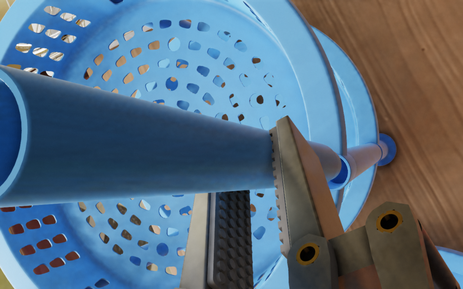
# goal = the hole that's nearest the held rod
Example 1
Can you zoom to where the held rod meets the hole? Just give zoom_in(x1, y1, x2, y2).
zoom_in(280, 120, 380, 220)
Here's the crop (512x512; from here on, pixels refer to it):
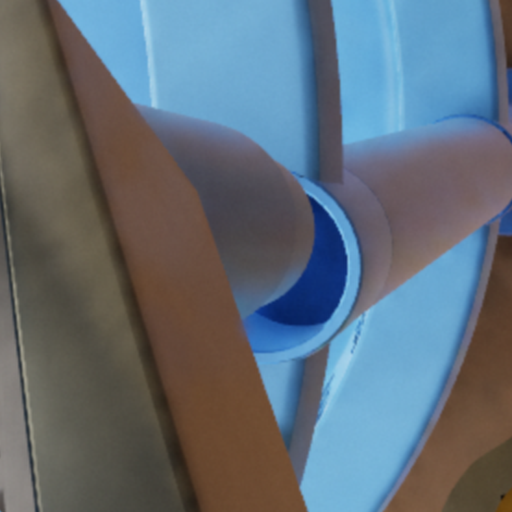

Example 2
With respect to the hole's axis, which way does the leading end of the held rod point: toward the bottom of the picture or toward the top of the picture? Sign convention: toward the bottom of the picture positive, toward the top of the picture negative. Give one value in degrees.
+5.0

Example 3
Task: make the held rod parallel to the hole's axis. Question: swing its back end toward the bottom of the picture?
Yes

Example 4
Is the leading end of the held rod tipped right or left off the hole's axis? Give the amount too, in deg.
Right, 3.2°

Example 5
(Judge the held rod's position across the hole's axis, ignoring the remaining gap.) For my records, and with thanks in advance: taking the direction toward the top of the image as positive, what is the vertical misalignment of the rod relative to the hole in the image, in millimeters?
+5.3 mm

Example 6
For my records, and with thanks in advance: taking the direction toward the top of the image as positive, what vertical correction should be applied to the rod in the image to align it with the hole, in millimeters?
-5.3 mm
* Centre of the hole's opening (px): (260,265)
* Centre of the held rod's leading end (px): (235,230)
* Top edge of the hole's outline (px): (260,179)
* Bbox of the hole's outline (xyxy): [174, 179, 347, 350]
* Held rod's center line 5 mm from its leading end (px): (223,229)
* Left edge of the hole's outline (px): (174,262)
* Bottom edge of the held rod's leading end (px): (233,311)
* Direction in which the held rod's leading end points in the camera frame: [0.41, 0.06, 0.91]
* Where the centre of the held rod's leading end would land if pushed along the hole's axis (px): (265,218)
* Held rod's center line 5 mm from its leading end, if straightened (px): (226,233)
